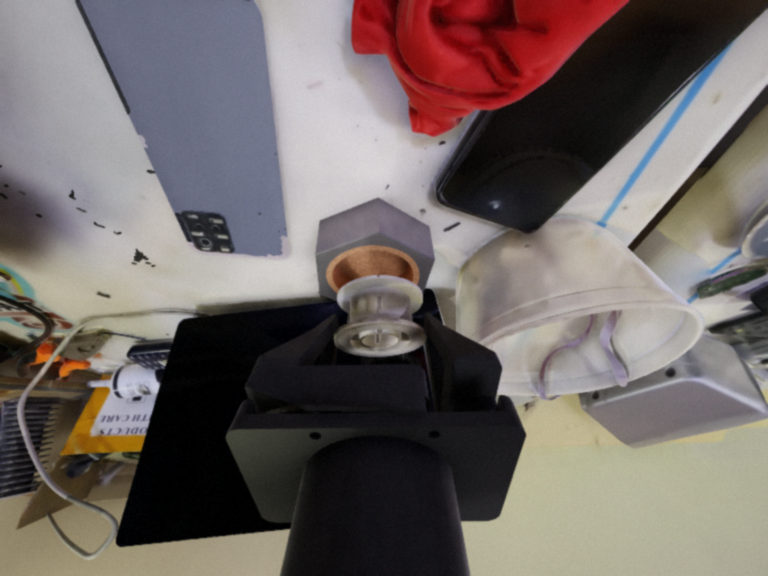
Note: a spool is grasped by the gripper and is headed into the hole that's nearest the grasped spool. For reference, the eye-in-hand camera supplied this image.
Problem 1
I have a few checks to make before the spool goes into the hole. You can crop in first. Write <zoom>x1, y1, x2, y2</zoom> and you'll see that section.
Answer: <zoom>300, 210, 500, 410</zoom>
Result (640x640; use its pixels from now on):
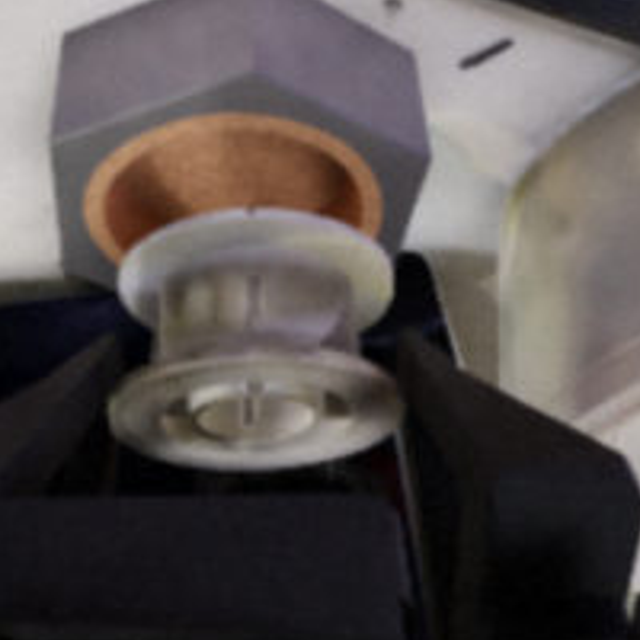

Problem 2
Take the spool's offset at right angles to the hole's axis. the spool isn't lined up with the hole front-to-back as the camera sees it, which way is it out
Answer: forward, toward the camera

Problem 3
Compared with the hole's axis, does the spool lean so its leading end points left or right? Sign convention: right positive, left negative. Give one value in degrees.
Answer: 1

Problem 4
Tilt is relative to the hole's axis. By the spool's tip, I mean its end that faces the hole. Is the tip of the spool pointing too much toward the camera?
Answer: Yes

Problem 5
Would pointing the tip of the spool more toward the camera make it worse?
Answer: Yes
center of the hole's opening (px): (235, 220)
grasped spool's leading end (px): (258, 284)
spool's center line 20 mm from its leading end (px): (258, 371)
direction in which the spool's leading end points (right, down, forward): [-0.01, -0.85, 0.52]
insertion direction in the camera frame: [-0.03, -0.80, 0.59]
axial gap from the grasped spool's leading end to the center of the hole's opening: 19.7 mm
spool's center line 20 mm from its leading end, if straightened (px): (260, 367)
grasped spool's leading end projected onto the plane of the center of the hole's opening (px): (255, 210)
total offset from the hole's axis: 5.4 mm
